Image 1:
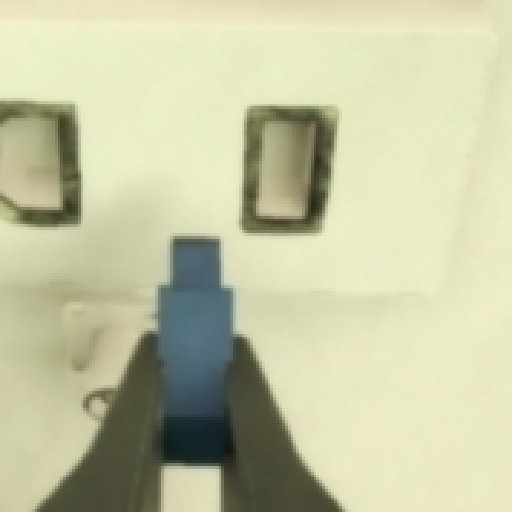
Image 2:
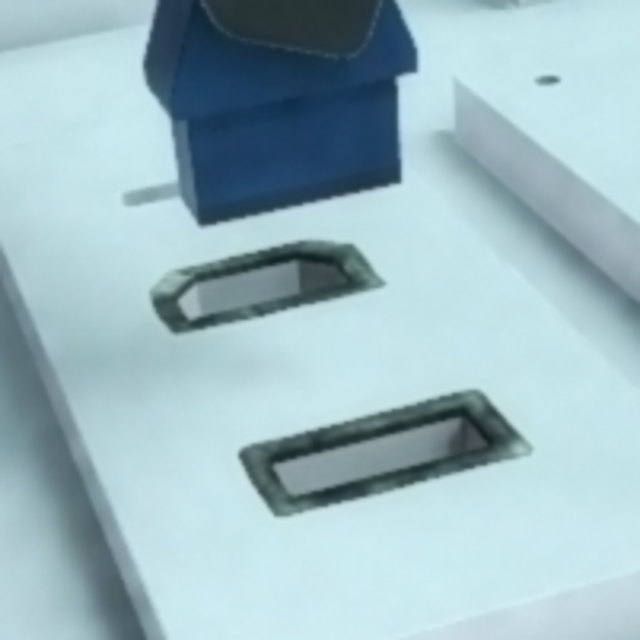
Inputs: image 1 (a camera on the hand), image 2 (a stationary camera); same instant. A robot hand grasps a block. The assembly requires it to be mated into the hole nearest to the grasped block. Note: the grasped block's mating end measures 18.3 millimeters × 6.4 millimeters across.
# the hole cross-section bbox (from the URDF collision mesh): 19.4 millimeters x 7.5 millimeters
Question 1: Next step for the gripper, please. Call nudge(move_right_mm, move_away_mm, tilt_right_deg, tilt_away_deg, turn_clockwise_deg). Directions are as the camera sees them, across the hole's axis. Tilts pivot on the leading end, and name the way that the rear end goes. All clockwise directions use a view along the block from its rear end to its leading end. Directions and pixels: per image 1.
nudge(12.6, -1.8, -1, 0, 0)
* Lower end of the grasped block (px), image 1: (194, 285)
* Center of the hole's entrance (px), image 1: (285, 173)
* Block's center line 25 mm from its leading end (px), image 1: (193, 436)
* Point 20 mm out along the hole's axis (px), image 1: (289, 274)
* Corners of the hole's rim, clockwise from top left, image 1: (263, 119), (318, 121), (306, 223), (255, 221)
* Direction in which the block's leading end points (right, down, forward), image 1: [0.05, -0.71, 0.70]
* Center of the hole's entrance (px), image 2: (380, 449)
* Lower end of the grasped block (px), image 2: (291, 191)
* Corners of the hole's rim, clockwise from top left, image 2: (265, 455), (464, 404), (497, 444), (290, 498)
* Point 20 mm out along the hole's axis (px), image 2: (366, 243)
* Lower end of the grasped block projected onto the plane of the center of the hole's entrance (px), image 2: (311, 392)
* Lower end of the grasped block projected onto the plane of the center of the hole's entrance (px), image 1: (197, 183)
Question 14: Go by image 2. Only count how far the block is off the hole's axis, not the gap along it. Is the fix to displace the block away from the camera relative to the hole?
No
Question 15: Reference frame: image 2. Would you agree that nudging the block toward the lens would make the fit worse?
No
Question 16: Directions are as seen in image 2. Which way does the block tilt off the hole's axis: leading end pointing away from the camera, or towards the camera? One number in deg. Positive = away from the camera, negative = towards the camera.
1
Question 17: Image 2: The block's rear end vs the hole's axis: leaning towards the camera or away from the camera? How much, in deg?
Towards, 1°
